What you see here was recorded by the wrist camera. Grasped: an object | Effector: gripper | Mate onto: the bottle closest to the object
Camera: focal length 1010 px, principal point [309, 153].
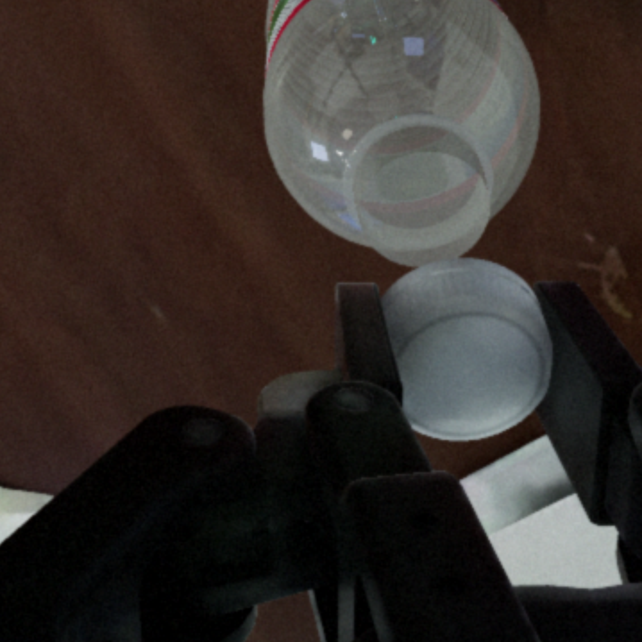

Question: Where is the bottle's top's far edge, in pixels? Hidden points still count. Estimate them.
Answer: [438, 266]
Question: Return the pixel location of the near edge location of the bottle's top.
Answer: [410, 152]
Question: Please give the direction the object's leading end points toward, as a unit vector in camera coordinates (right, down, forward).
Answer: [-0.03, -0.44, 0.90]
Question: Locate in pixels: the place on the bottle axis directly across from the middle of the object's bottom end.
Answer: [444, 291]
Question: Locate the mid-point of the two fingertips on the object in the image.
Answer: [452, 334]
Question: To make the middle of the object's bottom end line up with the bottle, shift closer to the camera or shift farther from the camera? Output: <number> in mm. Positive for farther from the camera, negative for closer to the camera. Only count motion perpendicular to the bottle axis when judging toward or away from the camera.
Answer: -8.1
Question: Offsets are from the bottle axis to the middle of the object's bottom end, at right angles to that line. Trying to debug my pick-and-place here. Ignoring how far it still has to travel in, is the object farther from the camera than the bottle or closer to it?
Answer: Farther
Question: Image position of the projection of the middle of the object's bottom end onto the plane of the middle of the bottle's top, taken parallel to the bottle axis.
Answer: [434, 246]
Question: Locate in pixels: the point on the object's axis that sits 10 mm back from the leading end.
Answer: [465, 369]
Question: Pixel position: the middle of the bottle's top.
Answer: [424, 211]
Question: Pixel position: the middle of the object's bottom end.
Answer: [455, 330]
